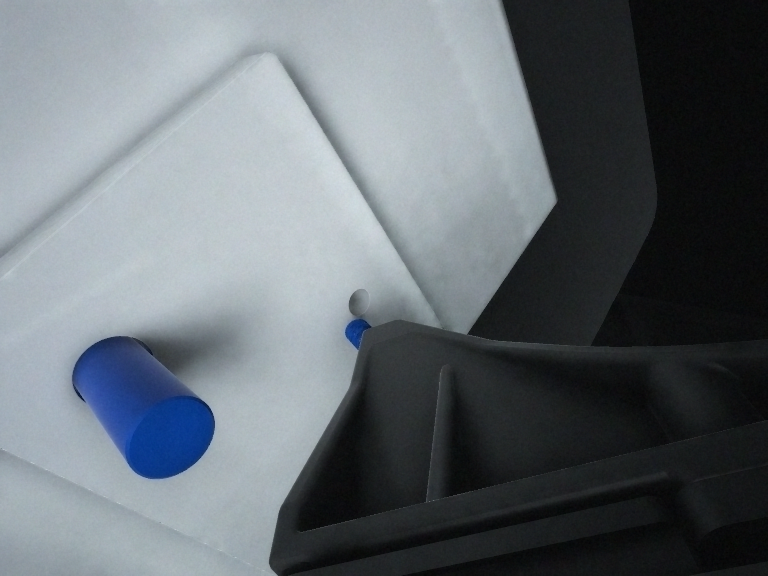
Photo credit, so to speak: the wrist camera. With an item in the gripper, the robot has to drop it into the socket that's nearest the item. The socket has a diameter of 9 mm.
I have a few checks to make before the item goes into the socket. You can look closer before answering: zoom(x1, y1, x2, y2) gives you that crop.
zoom(290, 280, 420, 410)
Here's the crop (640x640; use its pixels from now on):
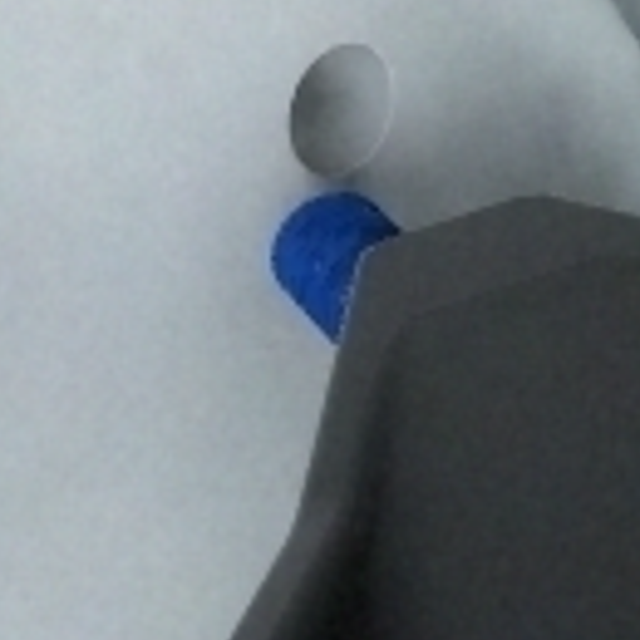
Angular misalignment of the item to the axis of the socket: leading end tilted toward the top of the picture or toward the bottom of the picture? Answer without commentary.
Up
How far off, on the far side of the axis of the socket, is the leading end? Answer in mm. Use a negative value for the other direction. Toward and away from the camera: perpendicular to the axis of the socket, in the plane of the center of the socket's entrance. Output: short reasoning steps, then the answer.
Leading end at (326, 244), socket at (343, 110)
Gap along the axis ≈ 4.5 mm
Pushed straight in, it lands at (283, 225)
Its miss has a component of 13.2 px to the near side
Scale that way ≈ 10.86 px/mm
Offset = 13.2 / 10.86 = 1.2 mm
=> -1.2
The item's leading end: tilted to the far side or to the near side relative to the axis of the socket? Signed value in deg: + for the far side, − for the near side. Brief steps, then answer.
Leading end at (326, 244)
10 mm back along its center line: (393, 312)
If it were straight, that would be at (430, 288)
The difference has a component of 20.3 px to the near side
At about 11.03 px/mm, that's 20.3 / 11.03 = 1.8 mm
Its tail end leans asin(1.8 / 10) = 10° that way, so its leading end points to the far side
=> 10
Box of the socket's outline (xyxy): [291, 45, 393, 175]
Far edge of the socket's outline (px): (387, 129)
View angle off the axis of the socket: 44°
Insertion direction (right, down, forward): [-0.68, -0.21, 0.70]
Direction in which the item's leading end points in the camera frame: [-0.46, -0.36, 0.81]
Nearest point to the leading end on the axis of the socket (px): (387, 126)
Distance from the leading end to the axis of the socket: 8.7 mm
